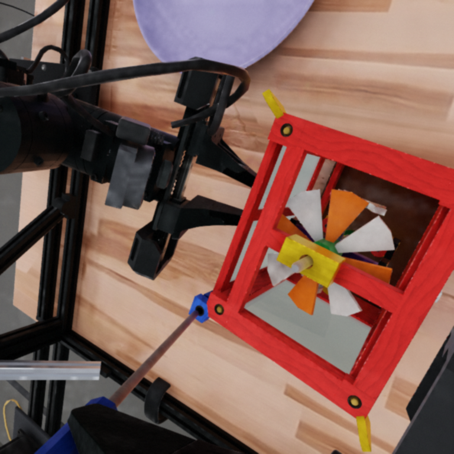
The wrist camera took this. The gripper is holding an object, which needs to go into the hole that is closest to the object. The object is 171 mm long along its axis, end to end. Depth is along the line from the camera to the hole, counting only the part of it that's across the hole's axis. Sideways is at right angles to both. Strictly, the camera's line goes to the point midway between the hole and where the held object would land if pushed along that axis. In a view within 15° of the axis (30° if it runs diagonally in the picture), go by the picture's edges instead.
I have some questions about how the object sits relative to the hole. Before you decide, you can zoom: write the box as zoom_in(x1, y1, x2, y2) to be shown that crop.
zoom_in(130, 270, 230, 370)
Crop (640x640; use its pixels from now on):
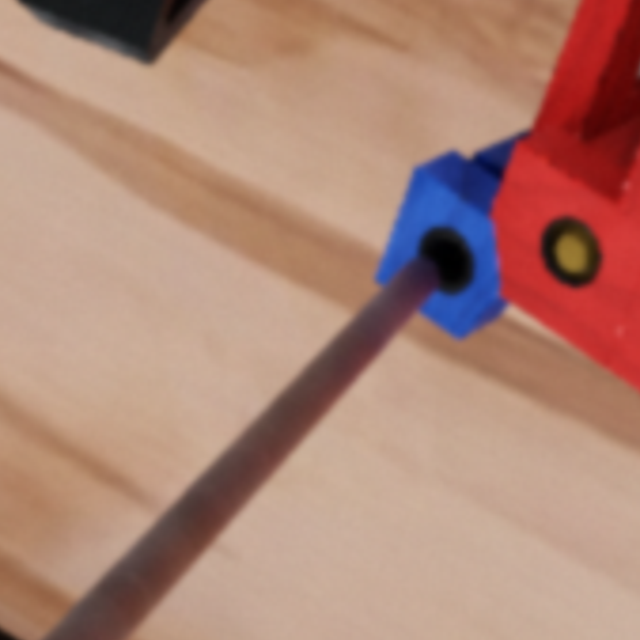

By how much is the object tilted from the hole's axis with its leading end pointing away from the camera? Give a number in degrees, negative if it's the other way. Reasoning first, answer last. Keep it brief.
If it were straight, the object would be seen about 40° from end-on
It's seen about 21° from end-on
Its back end leans 40 - 21 = 19° nearer to the camera, so its leading end points further from the camera
Answer: 19

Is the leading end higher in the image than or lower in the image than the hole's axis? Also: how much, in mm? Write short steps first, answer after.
Leading end at [428, 268], hole at [446, 260]
Gap along the axis ≈ 3.6 mm
Pushed straight in, it lands at [446, 259]
Its miss has a component of 0.9 px toward the top of the picture
Scale that way ≈ 8.9 px/mm
Offset = 0.9 / 8.9 = 0.1 mm
Answer: 0.1 mm higher

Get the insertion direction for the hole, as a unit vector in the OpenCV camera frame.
[0.51, -0.09, 0.86]

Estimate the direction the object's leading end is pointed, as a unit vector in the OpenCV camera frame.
[0.17, -0.03, 0.99]

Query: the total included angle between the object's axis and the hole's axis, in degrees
21
